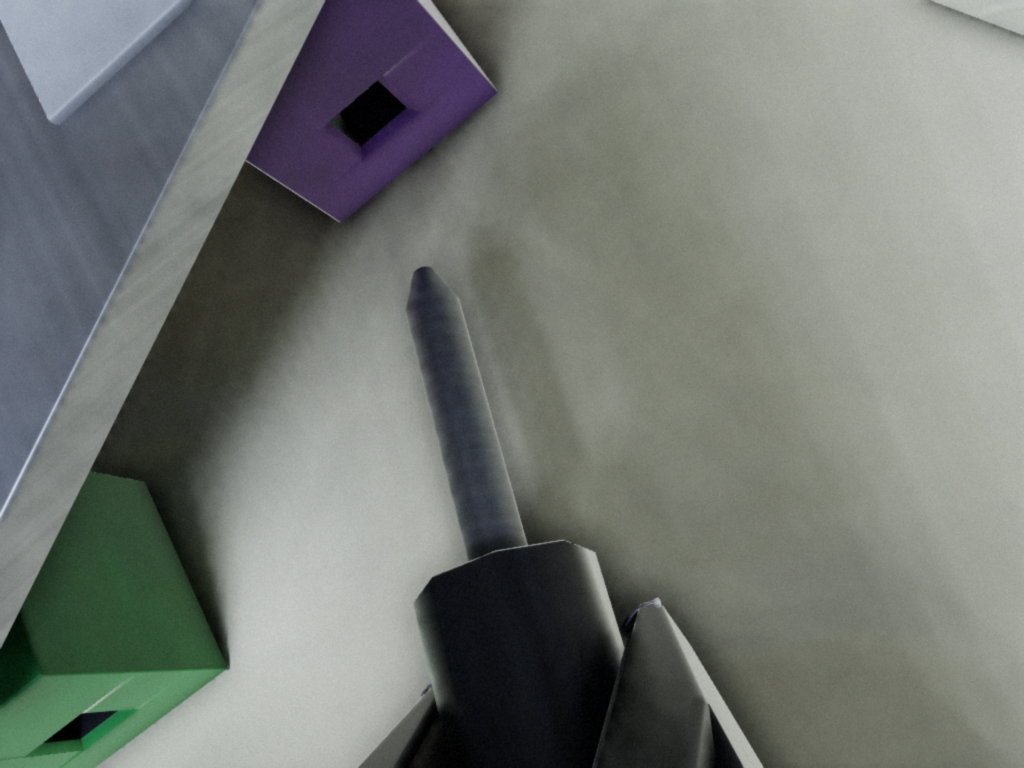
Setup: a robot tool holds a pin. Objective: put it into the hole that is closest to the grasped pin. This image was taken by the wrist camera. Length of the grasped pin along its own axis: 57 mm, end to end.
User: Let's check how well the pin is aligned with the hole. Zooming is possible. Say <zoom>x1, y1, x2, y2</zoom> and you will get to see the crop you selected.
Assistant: <zoom>210, 0, 780, 570</zoom>
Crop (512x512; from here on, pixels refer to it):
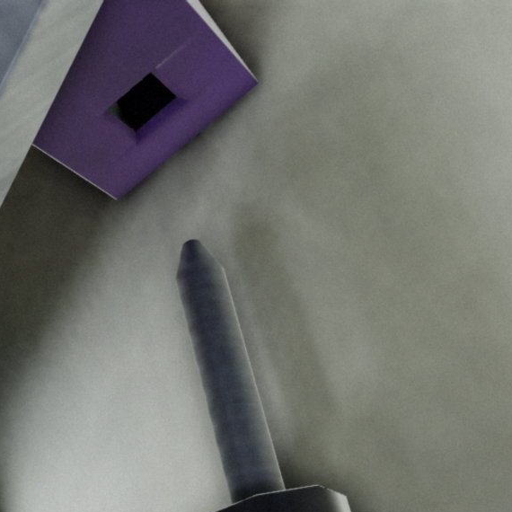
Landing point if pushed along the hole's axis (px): (115, 121)
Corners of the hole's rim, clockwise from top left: (107, 112), (150, 74), (180, 100), (139, 135)
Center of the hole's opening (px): (144, 106)
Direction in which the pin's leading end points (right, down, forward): [-0.26, -0.88, 0.41]
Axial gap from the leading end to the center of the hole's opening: 17.9 mm
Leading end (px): (191, 242)
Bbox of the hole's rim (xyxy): [107, 74, 180, 135]
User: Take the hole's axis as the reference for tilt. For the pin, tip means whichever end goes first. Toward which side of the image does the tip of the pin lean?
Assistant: Right
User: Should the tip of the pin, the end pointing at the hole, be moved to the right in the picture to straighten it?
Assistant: No
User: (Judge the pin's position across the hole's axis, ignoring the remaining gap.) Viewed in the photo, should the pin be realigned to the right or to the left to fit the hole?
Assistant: Right
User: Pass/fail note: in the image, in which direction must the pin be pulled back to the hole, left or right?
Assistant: Right
